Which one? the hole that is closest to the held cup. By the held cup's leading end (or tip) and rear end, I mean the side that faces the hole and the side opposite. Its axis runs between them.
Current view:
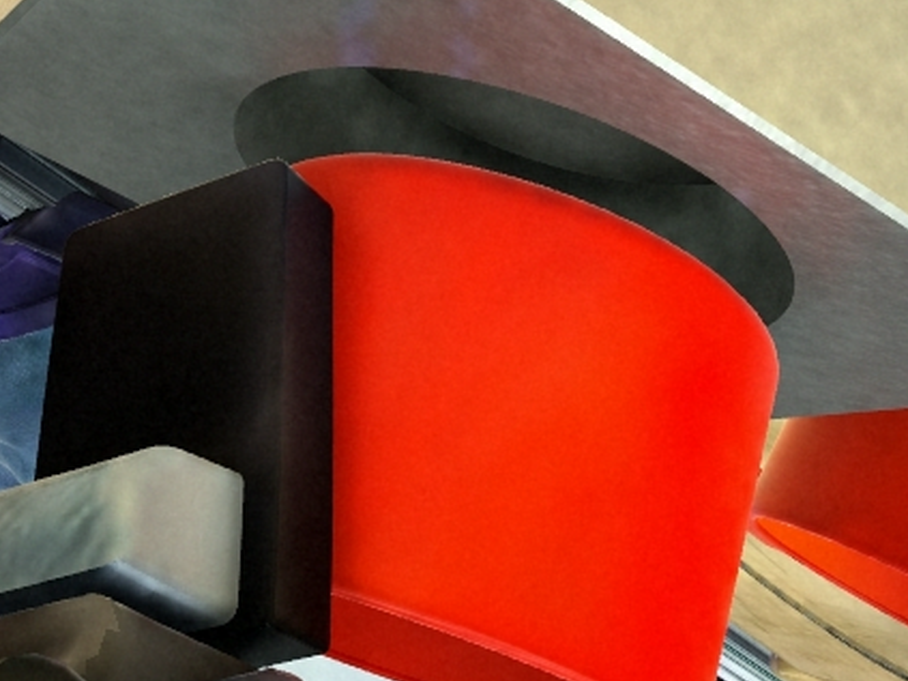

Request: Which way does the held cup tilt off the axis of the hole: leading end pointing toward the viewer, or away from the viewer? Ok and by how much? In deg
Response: 0°
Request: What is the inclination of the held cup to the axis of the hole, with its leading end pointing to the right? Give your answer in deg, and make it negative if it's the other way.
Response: 1
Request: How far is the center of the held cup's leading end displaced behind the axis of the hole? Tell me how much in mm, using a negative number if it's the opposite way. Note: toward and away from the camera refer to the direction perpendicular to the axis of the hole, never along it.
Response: 3.4
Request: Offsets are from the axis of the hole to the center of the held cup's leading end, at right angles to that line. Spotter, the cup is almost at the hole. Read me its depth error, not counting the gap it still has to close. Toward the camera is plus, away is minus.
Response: -3.4 mm
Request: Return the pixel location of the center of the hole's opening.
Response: [507, 223]
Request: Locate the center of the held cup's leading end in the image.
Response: [515, 278]
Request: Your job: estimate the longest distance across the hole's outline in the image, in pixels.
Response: 585
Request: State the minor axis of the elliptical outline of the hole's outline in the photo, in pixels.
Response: 219
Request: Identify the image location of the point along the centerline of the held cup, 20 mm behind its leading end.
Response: [447, 482]
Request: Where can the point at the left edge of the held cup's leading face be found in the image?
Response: [262, 193]
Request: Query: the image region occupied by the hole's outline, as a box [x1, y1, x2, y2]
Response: [234, 66, 794, 345]
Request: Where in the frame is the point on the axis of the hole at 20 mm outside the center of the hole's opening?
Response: [440, 428]
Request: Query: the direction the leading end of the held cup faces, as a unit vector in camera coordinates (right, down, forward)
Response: [0.30, -0.87, 0.39]
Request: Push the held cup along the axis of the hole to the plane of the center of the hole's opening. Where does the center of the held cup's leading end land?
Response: [525, 244]
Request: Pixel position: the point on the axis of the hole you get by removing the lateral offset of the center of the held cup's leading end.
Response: [495, 258]
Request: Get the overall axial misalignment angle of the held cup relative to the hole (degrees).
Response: 1
